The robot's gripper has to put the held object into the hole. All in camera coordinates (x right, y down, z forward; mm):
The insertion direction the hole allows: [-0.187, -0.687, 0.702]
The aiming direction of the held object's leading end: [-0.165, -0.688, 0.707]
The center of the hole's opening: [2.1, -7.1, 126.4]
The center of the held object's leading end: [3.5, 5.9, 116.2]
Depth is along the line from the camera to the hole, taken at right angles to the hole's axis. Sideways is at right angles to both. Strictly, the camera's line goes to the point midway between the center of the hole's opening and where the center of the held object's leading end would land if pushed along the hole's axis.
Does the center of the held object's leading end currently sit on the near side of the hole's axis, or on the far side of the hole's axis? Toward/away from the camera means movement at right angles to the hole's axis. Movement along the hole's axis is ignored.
Far side
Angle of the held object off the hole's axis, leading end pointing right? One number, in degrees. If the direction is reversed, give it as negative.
1
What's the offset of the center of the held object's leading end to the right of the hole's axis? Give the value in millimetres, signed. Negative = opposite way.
-2
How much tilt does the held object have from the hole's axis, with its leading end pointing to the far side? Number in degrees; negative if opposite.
0
